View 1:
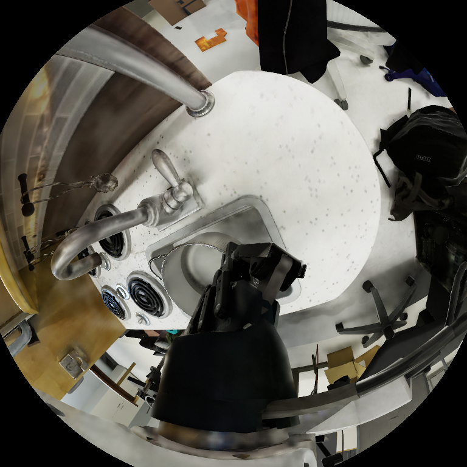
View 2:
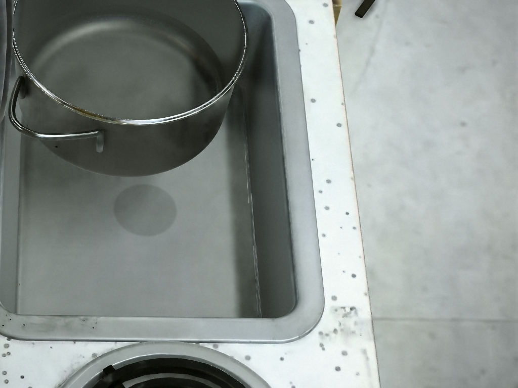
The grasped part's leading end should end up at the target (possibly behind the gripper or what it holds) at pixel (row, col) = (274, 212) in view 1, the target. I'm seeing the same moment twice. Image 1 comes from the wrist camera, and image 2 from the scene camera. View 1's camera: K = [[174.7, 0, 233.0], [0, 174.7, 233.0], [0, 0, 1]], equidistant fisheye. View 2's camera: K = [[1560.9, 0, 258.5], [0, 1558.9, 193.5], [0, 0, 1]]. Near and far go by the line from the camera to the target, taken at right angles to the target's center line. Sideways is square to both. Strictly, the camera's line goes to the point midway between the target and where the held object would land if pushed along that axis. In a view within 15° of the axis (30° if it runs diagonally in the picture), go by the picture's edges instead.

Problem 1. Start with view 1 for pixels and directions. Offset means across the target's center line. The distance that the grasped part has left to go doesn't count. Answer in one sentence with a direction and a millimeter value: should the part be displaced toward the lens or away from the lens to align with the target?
It should be displaced 27.7 mm away from the lens.
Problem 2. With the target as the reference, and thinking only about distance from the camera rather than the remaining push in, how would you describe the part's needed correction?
Further from the camera
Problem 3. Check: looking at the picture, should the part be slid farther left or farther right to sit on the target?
Farther left
